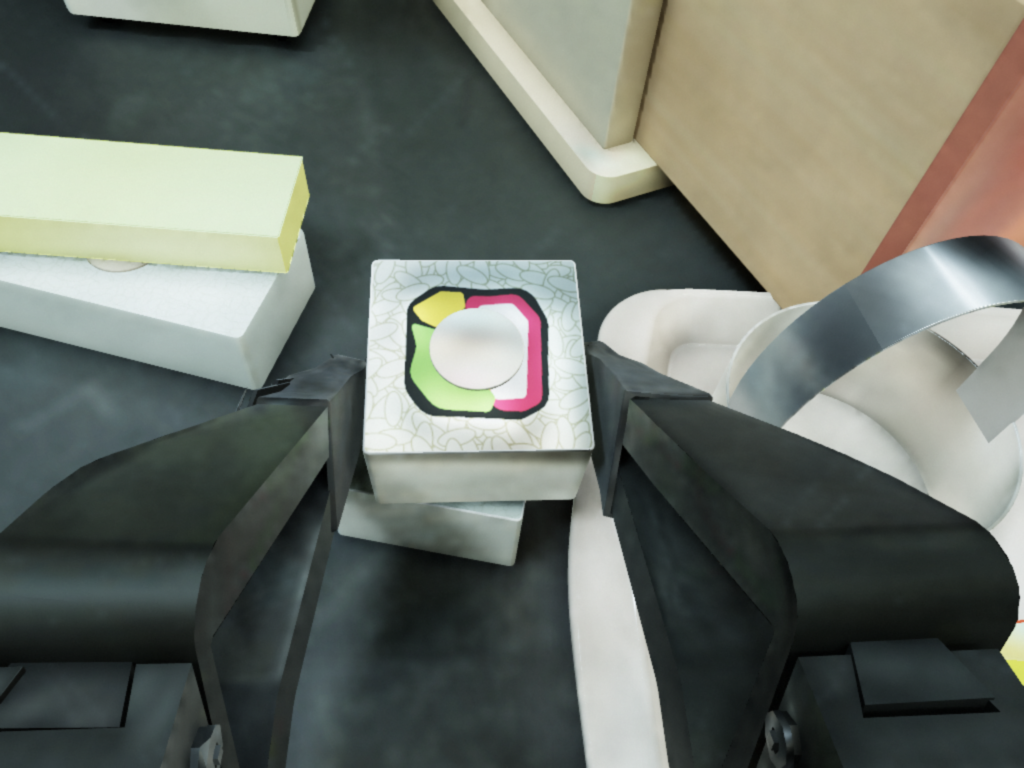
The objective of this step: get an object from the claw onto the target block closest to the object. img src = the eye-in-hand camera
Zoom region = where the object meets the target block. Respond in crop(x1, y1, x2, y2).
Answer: crop(170, 240, 620, 690)
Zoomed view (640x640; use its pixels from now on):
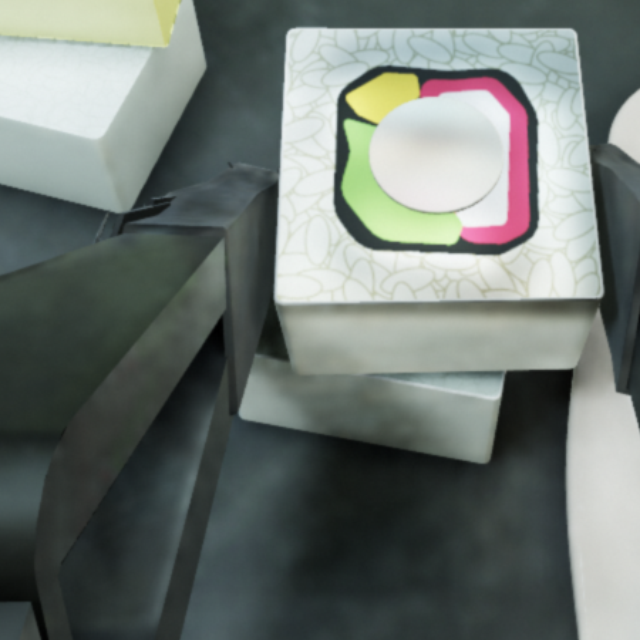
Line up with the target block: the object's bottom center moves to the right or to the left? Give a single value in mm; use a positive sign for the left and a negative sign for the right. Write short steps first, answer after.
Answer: Bottom at [433, 243], target block at [388, 254]
Gap along the axis ≈ 3.5 mm
Pushed straight on, it lands at [432, 256]
Its miss has a component of 44.3 px to the right
Scale that way ≈ 7.19 px/mm
Offset = 44.3 / 7.19 = 6.2 mm
Answer: 6.2
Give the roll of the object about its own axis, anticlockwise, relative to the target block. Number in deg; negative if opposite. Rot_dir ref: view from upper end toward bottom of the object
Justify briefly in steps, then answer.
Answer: Across its bottom, its midline runs from [297, 244] to [566, 241]
Matched to the target block, that would run from [301, 218] to [565, 267]
So it's rolled about 13° anticlockwise
Answer: 13
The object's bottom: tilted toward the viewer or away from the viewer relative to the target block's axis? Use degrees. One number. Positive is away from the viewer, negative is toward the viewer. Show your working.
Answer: Bottom at [433, 243]
20 mm back along its center line: [436, 169]
If it were straight, that would be at [437, 154]
The difference has a component of 13.8 px toward the viewer
At about 6.59 px/mm, that's 13.8 / 6.59 = 2.1 mm
Its upper end leans asin(2.1 / 20) = 6° that way, so its bottom points away from the viewer
Answer: 6
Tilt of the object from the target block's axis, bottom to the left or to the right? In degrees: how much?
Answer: 0°
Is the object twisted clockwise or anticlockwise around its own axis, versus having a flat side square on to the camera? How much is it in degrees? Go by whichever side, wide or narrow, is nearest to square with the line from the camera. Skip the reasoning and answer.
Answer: 3° anticlockwise
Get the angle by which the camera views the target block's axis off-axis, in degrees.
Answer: 32
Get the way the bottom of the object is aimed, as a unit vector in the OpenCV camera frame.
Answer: [-0.06, 0.48, 0.88]
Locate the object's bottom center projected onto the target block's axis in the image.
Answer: [387, 241]
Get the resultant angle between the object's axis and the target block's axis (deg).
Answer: 6
